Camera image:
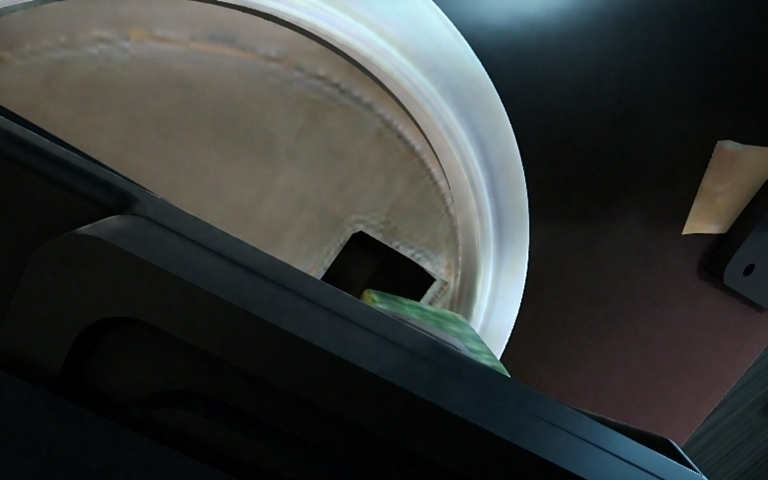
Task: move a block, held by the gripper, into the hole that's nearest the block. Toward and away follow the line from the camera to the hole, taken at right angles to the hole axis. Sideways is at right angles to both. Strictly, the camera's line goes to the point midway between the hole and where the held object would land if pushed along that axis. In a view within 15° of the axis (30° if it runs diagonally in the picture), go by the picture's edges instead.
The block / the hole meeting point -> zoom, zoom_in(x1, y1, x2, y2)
zoom_in(170, 150, 500, 480)
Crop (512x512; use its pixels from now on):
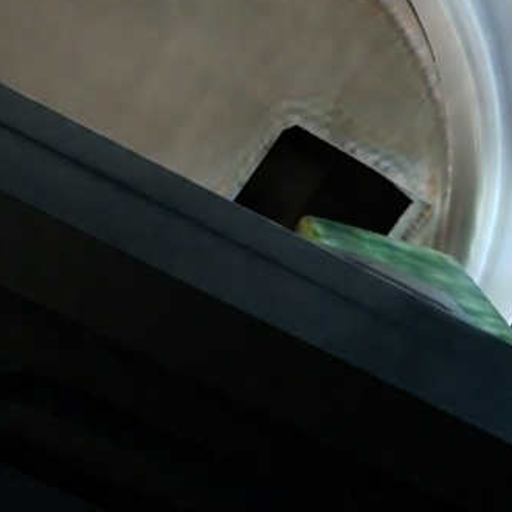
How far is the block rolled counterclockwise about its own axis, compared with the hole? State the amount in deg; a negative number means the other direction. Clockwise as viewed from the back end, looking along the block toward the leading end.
13
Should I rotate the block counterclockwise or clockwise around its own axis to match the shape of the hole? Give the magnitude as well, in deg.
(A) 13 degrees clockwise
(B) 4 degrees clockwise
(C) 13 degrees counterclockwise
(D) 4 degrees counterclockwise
A
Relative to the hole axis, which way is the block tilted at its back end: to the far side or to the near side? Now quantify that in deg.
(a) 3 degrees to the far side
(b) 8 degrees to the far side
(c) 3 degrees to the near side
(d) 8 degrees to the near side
d
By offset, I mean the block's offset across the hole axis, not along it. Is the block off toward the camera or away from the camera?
away from the camera
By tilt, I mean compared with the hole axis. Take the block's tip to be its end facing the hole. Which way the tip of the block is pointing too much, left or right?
It points too much to the right.
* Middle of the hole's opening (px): [305, 249]
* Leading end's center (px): [345, 308]
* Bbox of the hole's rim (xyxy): [161, 119, 436, 358]
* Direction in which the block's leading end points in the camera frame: [-0.25, -0.35, 0.90]
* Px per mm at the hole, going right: 5.9
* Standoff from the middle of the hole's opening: 8 mm
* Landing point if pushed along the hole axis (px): [328, 279]
